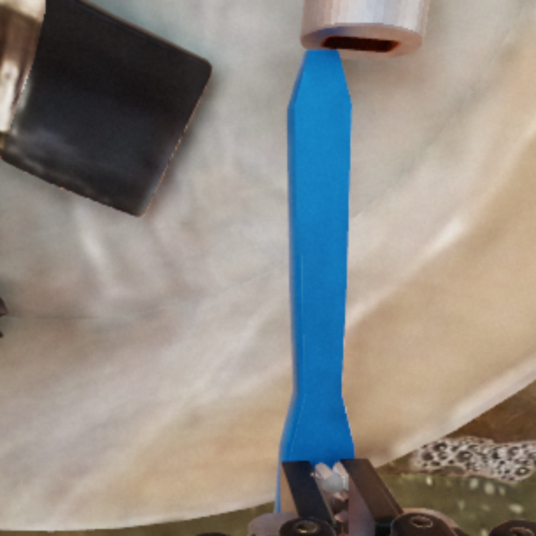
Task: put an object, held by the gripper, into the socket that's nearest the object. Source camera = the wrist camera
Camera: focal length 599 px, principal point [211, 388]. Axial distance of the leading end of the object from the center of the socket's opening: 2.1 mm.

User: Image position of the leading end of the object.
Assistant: [319, 53]
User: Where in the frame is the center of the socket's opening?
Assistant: [360, 44]
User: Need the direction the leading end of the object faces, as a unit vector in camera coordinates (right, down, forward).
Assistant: [-0.03, -0.98, -0.21]
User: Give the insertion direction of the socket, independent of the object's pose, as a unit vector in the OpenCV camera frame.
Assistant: [0.07, -0.96, -0.28]
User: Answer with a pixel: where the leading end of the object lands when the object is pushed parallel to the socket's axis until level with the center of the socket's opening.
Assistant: [320, 43]
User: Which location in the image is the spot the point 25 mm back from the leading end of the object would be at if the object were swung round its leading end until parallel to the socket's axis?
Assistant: [308, 157]
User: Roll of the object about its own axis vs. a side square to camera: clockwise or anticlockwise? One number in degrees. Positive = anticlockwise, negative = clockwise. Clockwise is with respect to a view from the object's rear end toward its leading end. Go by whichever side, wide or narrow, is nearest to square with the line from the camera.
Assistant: -16
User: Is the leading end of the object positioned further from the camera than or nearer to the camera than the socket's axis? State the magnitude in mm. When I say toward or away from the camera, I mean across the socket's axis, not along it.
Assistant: Further, 0.6 mm
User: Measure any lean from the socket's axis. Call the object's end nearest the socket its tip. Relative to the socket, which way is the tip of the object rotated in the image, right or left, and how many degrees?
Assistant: Left, 7 degrees
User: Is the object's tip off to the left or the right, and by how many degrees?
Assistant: The left, 7°
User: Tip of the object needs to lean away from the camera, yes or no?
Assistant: No
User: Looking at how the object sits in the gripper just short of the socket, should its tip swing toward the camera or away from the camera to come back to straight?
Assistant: Its tip should swing 3° toward the camera.
